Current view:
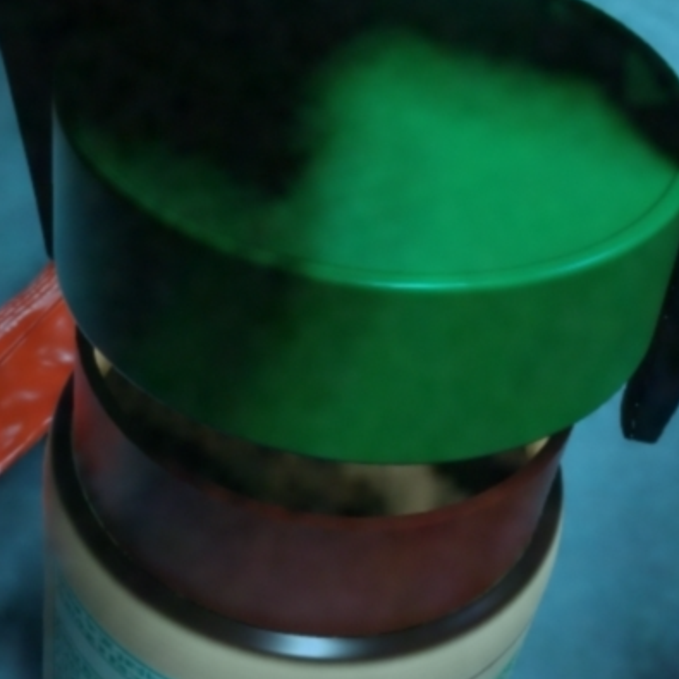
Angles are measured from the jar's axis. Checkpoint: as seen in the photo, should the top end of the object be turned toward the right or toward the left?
right
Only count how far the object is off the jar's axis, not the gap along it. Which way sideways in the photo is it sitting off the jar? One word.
right
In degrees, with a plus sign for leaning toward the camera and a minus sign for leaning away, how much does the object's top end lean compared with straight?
-2°
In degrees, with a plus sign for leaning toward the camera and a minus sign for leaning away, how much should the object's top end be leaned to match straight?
+2°
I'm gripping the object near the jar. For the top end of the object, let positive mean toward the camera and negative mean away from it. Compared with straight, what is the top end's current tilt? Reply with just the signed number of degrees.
-2
